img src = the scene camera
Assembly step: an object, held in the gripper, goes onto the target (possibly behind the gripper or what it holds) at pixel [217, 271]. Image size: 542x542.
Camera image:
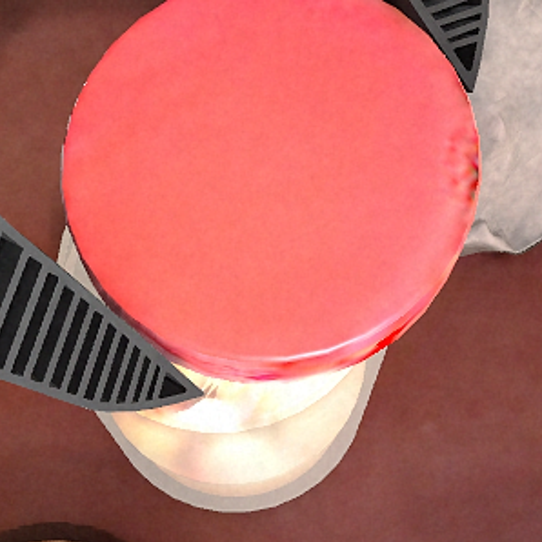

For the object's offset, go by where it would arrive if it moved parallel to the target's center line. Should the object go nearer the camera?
Yes
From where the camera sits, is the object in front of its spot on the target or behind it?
behind
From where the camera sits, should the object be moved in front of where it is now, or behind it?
in front
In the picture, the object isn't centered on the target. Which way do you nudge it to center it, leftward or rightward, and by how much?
Leftward, 10 mm
